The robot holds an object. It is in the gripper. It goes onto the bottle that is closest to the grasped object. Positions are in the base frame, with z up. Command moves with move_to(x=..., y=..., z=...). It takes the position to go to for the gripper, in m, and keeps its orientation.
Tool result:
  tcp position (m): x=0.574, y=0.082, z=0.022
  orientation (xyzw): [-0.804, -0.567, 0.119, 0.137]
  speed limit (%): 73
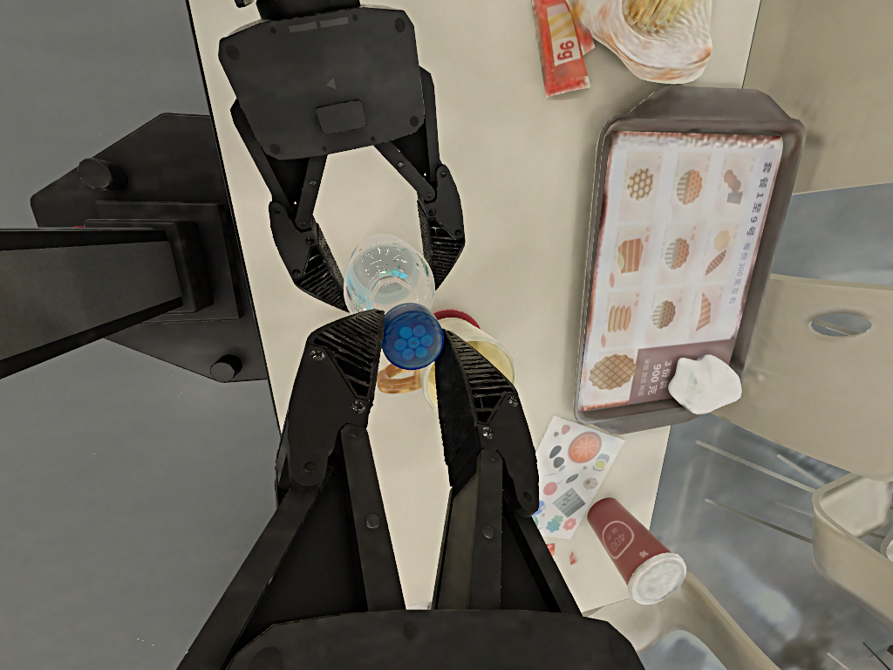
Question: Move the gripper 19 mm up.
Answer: move_to(x=0.574, y=0.082, z=0.041)
